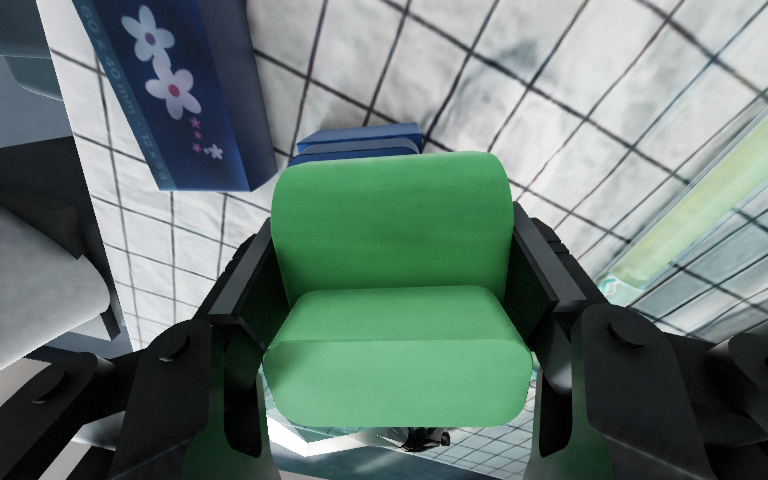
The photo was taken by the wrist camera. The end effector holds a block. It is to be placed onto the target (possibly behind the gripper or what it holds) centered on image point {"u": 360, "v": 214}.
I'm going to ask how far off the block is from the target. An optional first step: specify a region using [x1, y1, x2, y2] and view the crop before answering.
[230, 50, 660, 480]
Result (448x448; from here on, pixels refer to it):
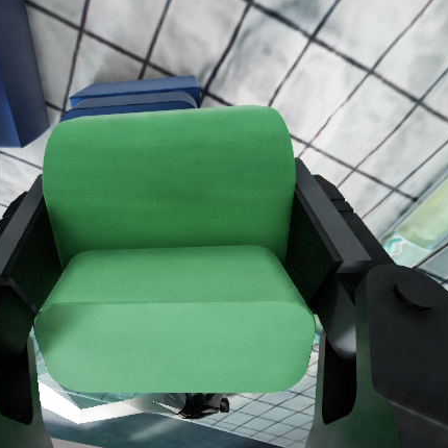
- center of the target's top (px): (135, 171)
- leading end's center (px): (170, 192)
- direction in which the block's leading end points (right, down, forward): [0.05, -0.37, 0.93]
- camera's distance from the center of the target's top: 12.2 cm
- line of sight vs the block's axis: 21°
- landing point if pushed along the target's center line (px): (171, 170)
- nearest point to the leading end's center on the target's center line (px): (129, 192)
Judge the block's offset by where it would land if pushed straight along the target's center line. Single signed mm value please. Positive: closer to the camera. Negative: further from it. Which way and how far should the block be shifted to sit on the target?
-3
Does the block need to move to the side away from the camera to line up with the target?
Yes
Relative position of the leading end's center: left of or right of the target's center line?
right
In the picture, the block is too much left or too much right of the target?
Too much right
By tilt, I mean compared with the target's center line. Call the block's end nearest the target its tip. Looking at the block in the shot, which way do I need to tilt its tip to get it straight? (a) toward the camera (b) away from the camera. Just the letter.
a
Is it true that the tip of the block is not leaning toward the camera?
Yes
